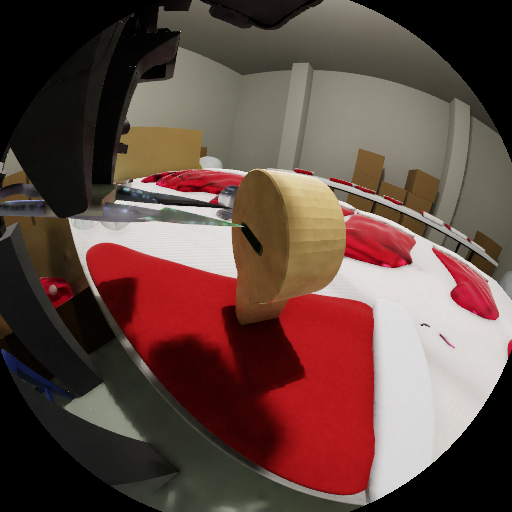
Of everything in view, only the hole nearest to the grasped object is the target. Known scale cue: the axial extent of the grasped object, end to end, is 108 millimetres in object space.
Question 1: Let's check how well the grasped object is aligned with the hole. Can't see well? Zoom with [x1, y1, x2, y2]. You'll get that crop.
[60, 80, 350, 370]
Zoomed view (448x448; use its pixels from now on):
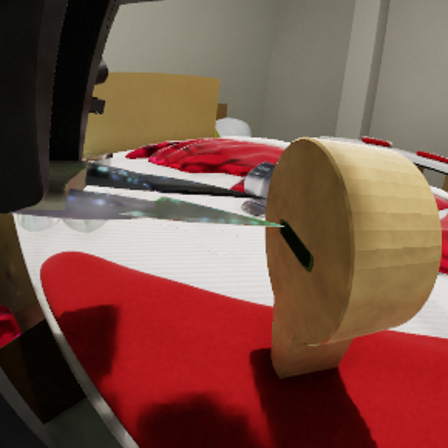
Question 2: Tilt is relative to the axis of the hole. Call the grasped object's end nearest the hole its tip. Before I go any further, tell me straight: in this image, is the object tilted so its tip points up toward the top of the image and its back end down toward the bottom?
No
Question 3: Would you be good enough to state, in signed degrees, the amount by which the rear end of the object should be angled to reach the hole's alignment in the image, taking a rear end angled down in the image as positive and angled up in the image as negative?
+9°
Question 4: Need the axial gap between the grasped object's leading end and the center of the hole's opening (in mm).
6
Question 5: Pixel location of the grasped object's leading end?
[279, 212]
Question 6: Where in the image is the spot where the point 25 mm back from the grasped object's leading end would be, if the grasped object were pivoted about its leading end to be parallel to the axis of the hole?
[176, 217]
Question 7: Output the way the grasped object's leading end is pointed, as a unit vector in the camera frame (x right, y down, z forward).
[0.84, 0.06, 0.53]
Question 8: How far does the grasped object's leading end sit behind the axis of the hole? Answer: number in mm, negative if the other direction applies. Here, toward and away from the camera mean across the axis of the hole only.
-5
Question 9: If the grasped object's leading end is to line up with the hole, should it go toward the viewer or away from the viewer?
away
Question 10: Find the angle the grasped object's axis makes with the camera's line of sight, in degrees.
64
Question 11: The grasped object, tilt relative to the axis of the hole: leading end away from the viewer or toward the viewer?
away
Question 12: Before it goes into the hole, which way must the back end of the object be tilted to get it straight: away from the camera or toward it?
The back end must be tilted 8° away from the camera.
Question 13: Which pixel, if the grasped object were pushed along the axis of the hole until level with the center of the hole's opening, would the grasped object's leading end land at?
[300, 212]
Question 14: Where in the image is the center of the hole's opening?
[294, 242]
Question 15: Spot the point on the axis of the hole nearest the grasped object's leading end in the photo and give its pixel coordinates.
[273, 243]
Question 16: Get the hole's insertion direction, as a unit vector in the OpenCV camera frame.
[0.91, -0.09, 0.40]
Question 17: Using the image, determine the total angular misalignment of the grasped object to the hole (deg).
12
